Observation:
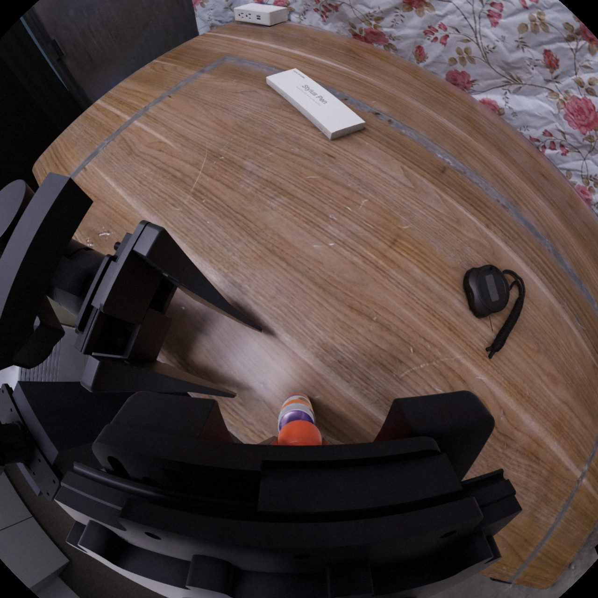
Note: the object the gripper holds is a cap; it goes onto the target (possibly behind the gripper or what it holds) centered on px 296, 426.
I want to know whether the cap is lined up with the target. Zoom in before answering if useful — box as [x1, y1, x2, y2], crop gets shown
[230, 380, 340, 490]
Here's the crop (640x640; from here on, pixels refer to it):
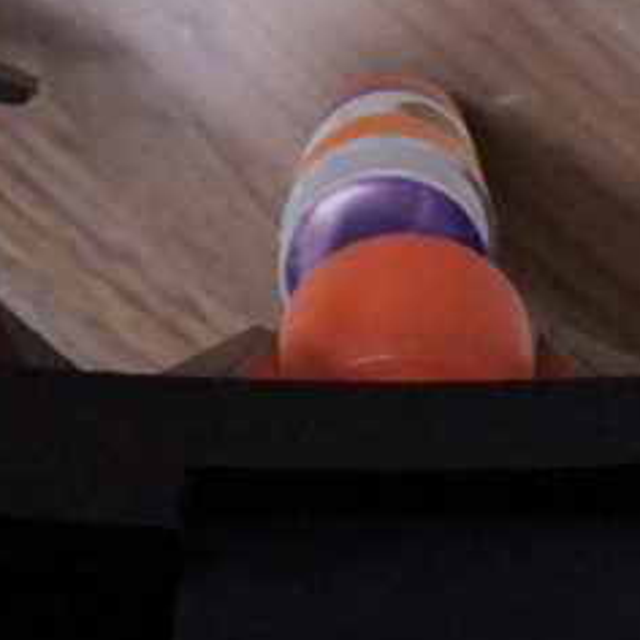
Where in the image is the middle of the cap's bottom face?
(405, 340)
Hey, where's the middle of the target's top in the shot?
(387, 273)
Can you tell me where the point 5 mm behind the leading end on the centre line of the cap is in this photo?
(405, 362)
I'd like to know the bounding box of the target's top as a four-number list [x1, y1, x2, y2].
[277, 168, 497, 374]
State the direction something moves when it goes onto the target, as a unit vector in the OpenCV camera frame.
[0.00, 0.23, 0.97]
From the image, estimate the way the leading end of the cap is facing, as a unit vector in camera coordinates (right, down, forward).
[-0.01, 0.00, 1.00]
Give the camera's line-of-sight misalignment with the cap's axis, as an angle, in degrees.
29 deg
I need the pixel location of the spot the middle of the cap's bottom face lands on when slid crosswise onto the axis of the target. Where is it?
(387, 282)
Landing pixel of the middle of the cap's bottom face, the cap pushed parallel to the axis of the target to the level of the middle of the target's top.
(405, 329)
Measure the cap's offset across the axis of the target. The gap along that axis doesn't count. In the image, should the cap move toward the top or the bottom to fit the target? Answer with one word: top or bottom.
top
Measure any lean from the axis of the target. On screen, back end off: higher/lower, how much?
Lower, 13°
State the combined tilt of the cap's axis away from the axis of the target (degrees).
13 deg
